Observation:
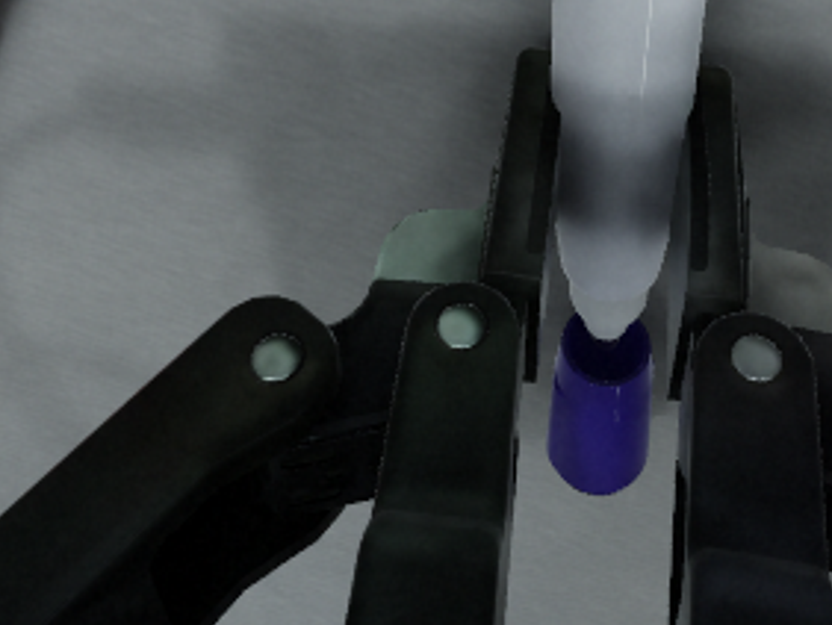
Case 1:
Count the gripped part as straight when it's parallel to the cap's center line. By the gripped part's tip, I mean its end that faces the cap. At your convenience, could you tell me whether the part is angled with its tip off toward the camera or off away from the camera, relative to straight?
Away
